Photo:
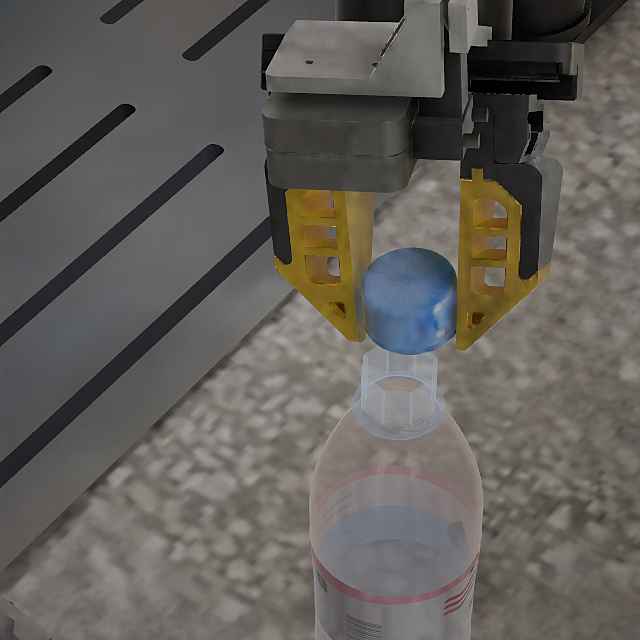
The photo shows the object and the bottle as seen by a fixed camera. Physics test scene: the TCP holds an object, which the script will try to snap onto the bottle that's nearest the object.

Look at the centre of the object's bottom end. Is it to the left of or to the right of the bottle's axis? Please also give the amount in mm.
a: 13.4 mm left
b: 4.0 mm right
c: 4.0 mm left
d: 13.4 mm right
b
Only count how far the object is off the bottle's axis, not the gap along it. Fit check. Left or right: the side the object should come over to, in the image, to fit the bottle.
Left
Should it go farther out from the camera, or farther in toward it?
Farther out from the camera, 1.3 mm.
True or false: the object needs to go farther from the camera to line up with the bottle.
True
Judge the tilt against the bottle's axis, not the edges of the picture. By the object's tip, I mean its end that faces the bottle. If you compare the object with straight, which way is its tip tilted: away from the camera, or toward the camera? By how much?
Away from the camera, 3 degrees
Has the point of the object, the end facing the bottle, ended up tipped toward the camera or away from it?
Away from it
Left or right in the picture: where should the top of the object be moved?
Right
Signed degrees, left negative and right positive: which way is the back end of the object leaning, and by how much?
-6°
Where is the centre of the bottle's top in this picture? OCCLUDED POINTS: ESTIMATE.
(399, 367)
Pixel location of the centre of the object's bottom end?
(413, 319)
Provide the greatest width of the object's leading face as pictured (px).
99 px
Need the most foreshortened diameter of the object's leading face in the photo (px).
72 px
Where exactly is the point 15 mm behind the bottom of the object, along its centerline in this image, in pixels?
(409, 287)
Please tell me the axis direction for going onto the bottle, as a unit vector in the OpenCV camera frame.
[0.00, 0.72, 0.70]
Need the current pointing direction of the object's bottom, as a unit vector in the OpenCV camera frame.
[0.11, 0.68, 0.73]
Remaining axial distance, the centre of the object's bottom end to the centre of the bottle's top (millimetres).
23.6 mm
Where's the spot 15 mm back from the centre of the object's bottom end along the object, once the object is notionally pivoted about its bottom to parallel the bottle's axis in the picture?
(414, 286)
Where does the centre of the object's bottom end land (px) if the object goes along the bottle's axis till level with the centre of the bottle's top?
(411, 370)
